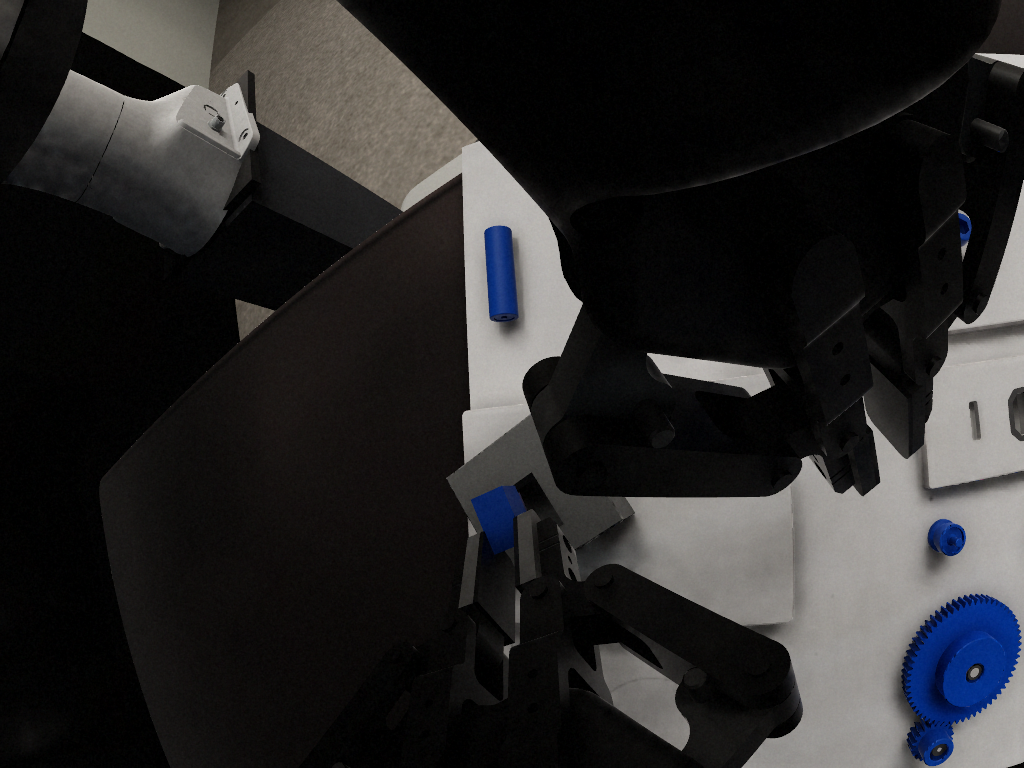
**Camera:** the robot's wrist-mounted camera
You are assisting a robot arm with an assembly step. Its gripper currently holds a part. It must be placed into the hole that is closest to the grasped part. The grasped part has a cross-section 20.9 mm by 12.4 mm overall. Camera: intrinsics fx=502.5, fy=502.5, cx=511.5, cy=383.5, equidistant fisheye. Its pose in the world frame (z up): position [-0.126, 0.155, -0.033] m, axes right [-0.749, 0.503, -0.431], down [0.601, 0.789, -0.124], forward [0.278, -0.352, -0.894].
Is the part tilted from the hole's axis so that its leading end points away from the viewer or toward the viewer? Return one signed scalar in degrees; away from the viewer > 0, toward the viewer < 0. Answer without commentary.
9
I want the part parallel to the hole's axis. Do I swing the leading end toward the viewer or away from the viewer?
Toward
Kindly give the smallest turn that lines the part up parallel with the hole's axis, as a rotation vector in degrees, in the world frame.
[2, 9, 0]
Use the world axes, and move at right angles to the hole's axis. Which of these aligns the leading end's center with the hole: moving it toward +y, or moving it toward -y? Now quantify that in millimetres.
-y, 1.5 mm
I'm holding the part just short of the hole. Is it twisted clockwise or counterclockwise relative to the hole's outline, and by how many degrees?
Clockwise, 9 degrees.
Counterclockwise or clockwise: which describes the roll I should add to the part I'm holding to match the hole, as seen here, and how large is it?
Counterclockwise, 9°.
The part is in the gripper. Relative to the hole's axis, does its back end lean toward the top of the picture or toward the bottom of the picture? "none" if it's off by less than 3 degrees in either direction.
none
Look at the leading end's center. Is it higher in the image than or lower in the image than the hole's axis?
Lower
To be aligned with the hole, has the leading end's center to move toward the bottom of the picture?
No
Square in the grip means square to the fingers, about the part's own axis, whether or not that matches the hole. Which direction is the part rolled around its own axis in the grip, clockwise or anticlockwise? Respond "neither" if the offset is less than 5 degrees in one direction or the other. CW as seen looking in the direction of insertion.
neither
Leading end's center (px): (518,516)
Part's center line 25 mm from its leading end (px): (498,520)
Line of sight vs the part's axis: 16 degrees
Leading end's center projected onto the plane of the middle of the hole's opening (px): (532,512)
